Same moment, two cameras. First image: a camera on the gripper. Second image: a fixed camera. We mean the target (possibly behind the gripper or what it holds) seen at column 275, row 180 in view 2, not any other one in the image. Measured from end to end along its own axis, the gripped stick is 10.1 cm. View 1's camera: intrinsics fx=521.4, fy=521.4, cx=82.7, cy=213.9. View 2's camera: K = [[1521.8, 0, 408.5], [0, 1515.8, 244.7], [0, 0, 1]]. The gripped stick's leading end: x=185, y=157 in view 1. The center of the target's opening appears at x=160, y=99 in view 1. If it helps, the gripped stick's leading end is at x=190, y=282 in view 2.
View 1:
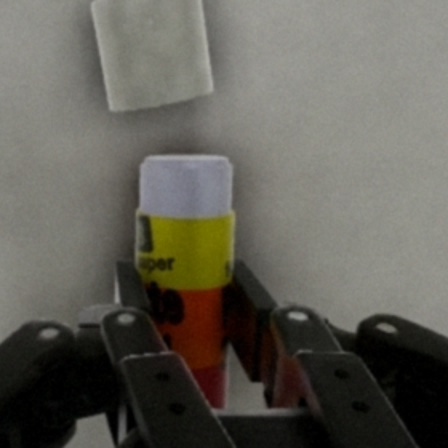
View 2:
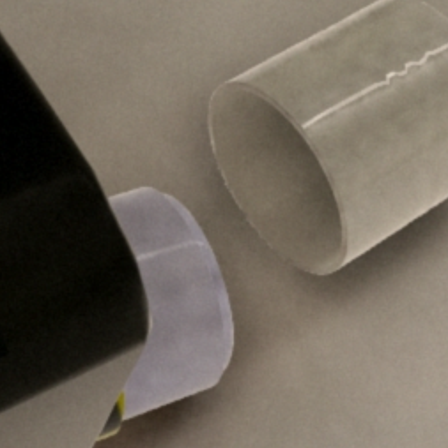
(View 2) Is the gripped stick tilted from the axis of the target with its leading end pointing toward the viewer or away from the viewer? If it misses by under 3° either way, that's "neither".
neither
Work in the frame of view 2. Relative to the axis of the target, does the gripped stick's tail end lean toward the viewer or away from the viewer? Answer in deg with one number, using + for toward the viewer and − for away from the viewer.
-1.3
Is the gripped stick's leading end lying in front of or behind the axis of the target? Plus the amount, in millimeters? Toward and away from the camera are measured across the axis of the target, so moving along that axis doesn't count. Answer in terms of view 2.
1 mm in front
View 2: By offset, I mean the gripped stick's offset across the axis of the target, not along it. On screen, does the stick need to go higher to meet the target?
Yes
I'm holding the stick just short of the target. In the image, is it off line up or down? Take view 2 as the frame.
down
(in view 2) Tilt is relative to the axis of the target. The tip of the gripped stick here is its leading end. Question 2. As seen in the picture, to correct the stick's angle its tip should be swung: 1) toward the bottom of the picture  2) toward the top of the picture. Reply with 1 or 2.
2
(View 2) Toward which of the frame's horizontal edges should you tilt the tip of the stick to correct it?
Toward the top edge
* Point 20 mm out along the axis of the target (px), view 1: x=171, y=168
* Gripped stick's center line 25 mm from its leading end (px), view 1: x=183, y=239
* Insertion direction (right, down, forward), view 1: [-0.20, -0.94, -0.28]
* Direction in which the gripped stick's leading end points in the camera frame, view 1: [-0.01, -0.98, -0.18]
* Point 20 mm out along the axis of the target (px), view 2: x=153, y=252
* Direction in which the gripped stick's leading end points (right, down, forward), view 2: [0.83, -0.30, 0.47]
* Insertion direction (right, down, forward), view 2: [0.73, -0.48, 0.49]
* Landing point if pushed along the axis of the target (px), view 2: x=299, y=215
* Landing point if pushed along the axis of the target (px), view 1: x=176, y=95
